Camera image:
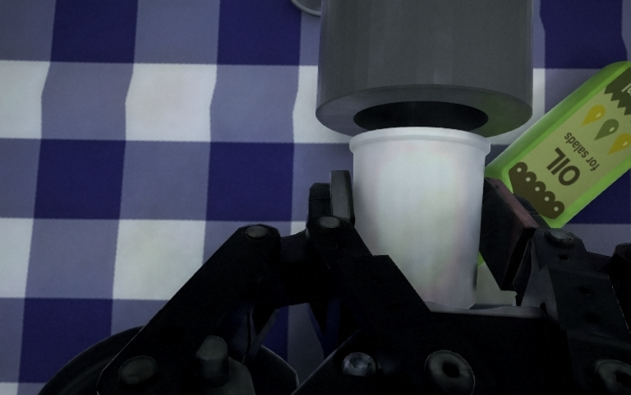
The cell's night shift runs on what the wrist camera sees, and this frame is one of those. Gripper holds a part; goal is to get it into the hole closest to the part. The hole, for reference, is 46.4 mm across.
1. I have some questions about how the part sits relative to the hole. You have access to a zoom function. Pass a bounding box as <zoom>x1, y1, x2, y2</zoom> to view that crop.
<zoom>250, 30, 580, 360</zoom>
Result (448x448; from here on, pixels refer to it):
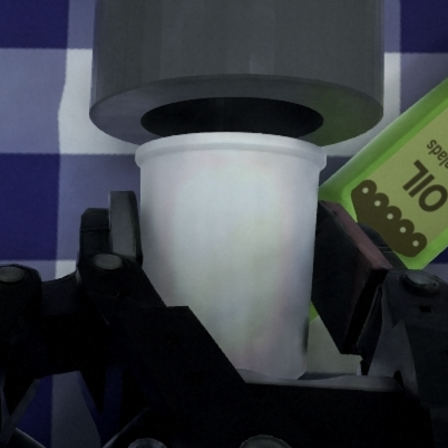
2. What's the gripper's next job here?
Shift the part 7.9 mm away from the camera. Then slide it straight in.
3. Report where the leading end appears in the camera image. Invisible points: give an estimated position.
[228, 155]
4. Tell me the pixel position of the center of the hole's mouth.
[229, 124]
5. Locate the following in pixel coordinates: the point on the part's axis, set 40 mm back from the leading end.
[221, 318]
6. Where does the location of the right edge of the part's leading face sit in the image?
[325, 157]
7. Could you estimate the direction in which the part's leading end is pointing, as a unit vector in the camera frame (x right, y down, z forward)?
[0.06, -0.99, 0.11]
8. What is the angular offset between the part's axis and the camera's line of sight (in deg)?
77 degrees
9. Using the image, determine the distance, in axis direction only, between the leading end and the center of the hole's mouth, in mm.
10.1 mm
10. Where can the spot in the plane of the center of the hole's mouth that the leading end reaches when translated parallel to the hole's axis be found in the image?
[229, 115]
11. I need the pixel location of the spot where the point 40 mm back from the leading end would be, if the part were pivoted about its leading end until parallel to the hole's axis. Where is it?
[222, 318]
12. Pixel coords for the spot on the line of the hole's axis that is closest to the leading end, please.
[228, 162]
